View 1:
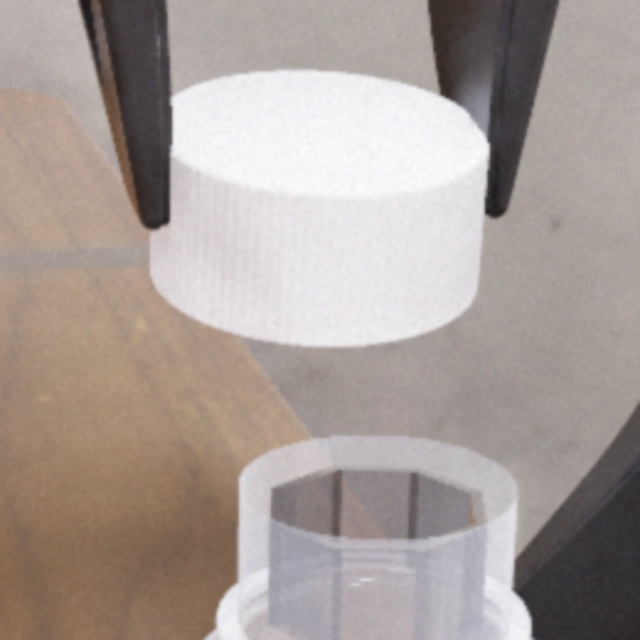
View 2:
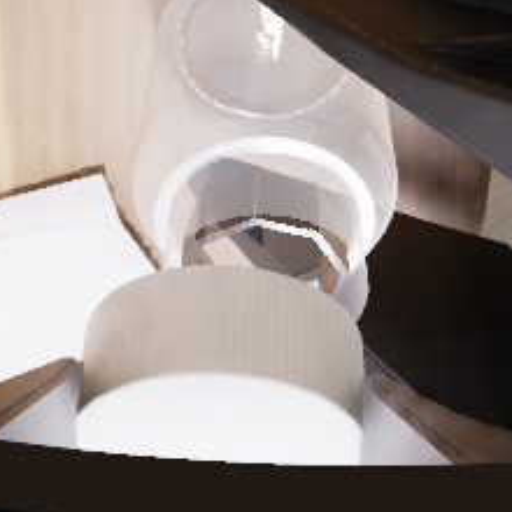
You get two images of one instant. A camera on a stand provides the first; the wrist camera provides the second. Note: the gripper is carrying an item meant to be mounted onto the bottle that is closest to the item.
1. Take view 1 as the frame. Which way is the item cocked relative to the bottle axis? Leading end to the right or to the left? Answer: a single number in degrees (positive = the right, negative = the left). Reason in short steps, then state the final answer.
Leading end at (314, 274)
10 mm back along its center line: (319, 192)
If it were straight, that would be at (316, 188)
The difference has a component of 3.4 px to the right
At about 8.99 px/mm, that's 3.4 / 8.99 = 0.4 mm
Its rear end leans asin(0.4 / 10) = 2° that way, so its leading end points to the left
=> -2

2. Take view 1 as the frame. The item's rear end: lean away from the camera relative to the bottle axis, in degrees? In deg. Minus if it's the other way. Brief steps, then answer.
Leading end at (314, 274)
10 mm back along its center line: (319, 192)
If it were straight, that would be at (316, 188)
The difference has a component of 3.2 px nearer to the camera
At about 2.27 px/mm, that's 3.2 / 2.27 = 1.4 mm
Its rear end leans asin(1.4 / 10) = 8° that way, so its leading end points further from the camera
=> -8

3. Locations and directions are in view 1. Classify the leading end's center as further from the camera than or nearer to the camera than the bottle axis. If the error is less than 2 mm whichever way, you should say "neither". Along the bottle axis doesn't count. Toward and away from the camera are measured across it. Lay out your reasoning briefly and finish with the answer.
View 1: leading end at (314, 274), bottle at (377, 505)
View 2: leading end at (223, 348), bottle at (263, 281)
Let g be the gap along the axis, d the offset away from view 1's camera, and s the offset to the right in view 1
s ≈ -7.6 mm
In view 1 it looks 26.0 mm out along the axis: 0.92 g + 0.38 d + 0.01 s = 26.0
In view 2 it looks 9.8 mm out along the axis: 0.66 g - 0.72 d + 0.21 s = 9.8
Solving: g = 25.3 mm, d = 7.4 mm
=> Further
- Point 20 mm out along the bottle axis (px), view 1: (381, 339)
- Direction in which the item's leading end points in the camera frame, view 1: [-0.09, 0.88, 0.47]
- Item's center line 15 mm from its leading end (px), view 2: (219, 437)
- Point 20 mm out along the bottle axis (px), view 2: (262, 369)
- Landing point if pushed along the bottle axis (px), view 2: (229, 236)
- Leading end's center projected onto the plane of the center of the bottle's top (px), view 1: (312, 480)
